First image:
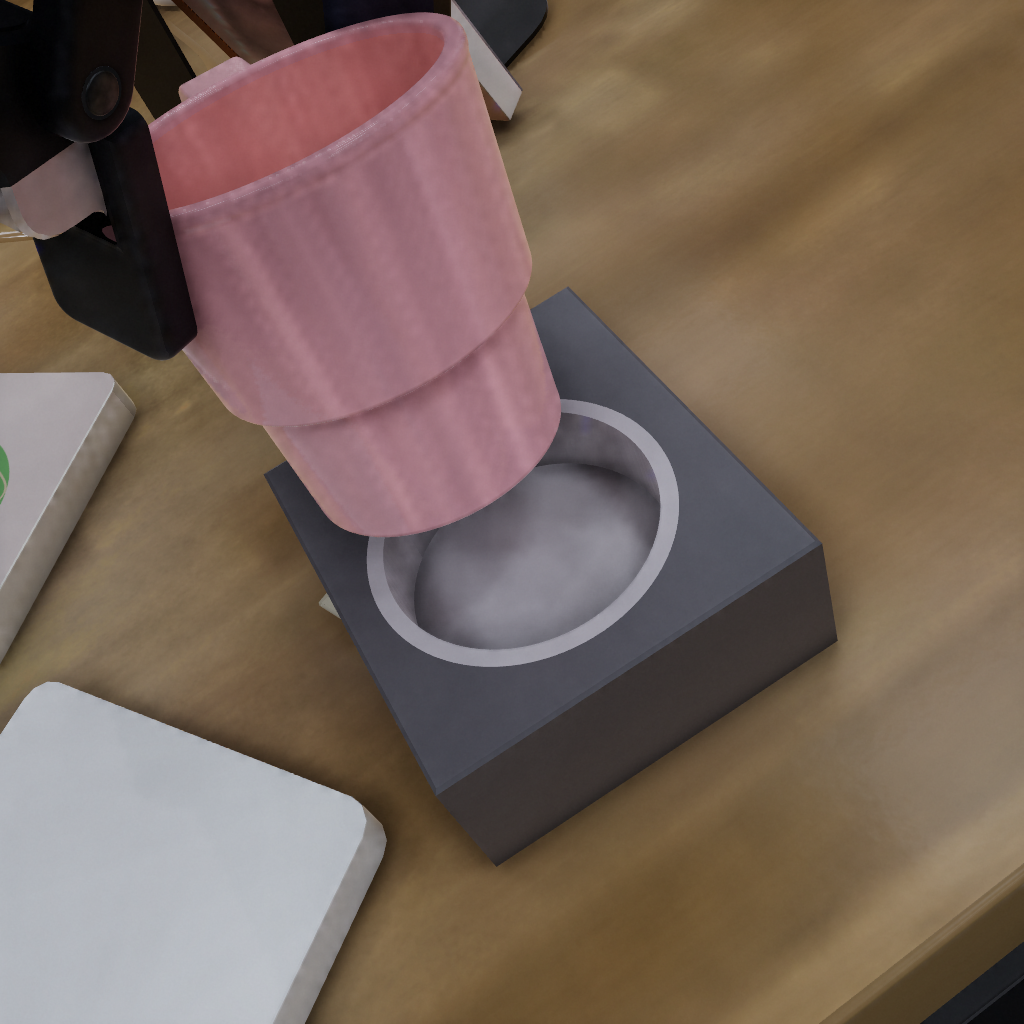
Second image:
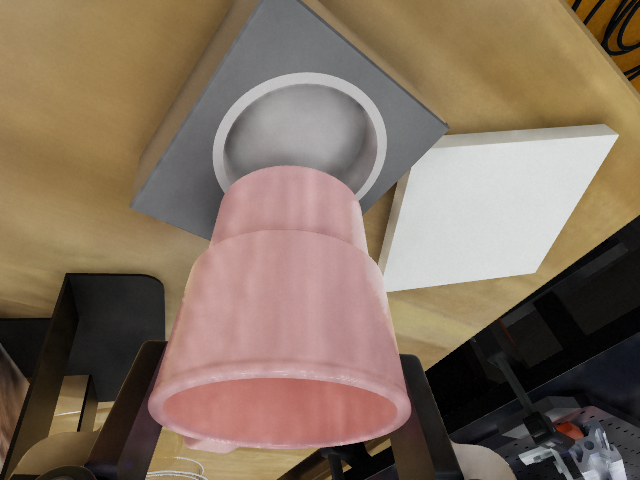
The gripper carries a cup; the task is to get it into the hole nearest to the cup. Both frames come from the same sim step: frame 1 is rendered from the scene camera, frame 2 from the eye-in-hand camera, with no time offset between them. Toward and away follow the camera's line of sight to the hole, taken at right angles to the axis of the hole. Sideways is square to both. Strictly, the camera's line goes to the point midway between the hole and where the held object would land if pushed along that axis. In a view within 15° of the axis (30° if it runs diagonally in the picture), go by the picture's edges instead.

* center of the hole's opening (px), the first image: (517,522)
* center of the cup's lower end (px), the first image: (439,449)
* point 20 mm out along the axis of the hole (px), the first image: (483,453)
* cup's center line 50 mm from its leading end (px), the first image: (314,204)
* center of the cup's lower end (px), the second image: (291,216)
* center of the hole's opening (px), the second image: (302,159)
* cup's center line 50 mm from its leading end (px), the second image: (284,358)
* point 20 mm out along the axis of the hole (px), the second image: (312,195)
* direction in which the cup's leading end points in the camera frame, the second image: [-0.01, -0.79, 0.61]
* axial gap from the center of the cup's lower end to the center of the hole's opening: 11.0 mm
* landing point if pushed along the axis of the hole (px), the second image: (287,196)
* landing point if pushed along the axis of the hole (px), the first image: (459,486)
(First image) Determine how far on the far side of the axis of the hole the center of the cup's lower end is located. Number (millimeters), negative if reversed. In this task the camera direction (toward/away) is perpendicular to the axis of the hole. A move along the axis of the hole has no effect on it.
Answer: 14.4
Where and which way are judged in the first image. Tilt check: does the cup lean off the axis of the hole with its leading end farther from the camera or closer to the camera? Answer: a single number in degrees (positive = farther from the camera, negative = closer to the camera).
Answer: -13.4
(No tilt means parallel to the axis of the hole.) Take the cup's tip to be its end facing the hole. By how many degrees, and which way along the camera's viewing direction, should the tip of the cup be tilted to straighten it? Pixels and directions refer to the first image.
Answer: 13.4° away from the camera
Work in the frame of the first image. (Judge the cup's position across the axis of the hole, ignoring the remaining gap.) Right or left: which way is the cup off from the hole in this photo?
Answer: It's off to the left.
